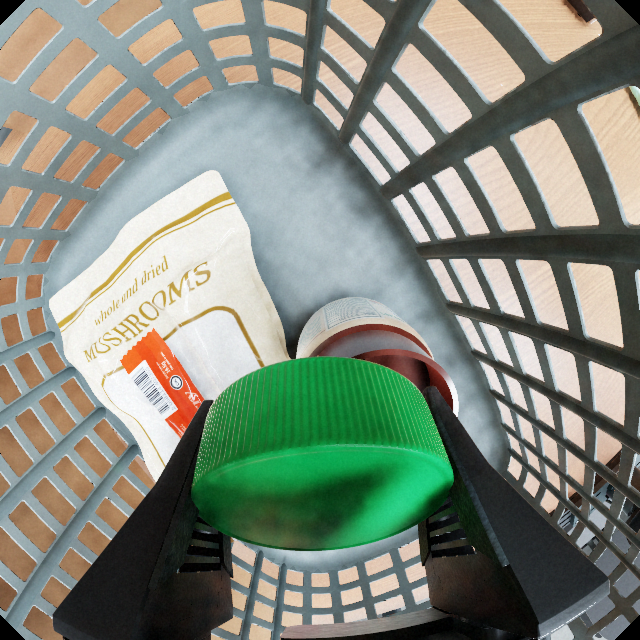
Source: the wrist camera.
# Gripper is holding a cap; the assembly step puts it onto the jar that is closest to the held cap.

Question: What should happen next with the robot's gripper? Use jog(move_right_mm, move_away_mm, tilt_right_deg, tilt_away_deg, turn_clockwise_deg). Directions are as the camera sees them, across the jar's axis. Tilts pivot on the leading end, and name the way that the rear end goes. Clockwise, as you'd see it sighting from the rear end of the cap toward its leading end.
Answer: jog(20.9, 8.3, 2, -17, 0)
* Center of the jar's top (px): (381, 427)
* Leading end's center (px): (318, 444)
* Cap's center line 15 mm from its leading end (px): (322, 487)
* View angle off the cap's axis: 54 degrees
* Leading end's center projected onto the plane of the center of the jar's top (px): (317, 422)
